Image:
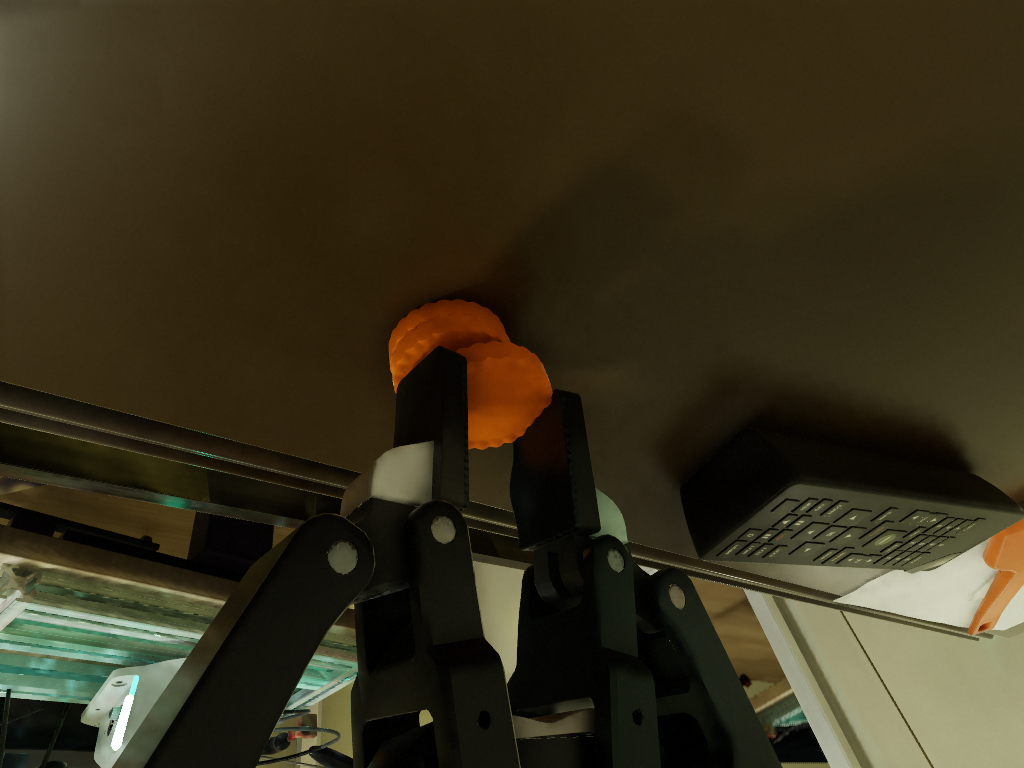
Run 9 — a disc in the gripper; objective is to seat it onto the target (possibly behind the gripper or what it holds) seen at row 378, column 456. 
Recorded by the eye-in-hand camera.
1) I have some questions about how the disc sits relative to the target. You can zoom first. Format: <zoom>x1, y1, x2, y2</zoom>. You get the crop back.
<zoom>370, 280, 660, 570</zoom>
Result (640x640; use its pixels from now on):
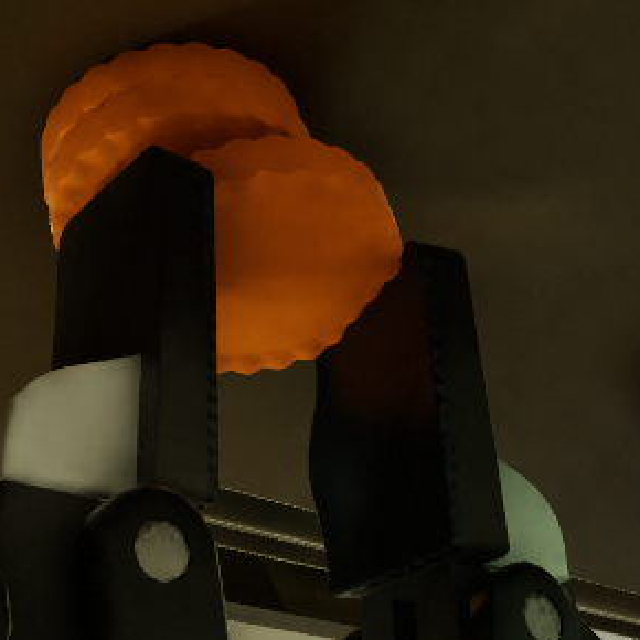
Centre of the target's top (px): x=190, y=217
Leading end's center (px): x=253, y=240
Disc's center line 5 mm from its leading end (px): x=262, y=271
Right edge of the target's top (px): x=326, y=189
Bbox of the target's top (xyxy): [51, 112, 325, 308]
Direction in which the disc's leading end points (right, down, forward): [-0.22, -0.68, 0.70]
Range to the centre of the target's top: 15.3 cm
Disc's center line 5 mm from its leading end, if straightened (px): x=261, y=272
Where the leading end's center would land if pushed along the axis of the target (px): x=248, y=217
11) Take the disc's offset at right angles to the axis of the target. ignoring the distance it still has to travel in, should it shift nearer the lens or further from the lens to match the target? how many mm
nearer the lens, 2 mm
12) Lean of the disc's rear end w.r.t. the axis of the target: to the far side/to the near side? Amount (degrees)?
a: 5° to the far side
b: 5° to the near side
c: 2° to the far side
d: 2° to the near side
d
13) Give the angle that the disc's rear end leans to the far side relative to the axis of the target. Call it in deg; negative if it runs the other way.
-2
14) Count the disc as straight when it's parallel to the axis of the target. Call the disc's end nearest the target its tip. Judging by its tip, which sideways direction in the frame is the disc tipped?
Left
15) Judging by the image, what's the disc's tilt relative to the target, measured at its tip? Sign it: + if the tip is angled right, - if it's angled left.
-2°
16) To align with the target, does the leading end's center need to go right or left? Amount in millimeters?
7 mm left
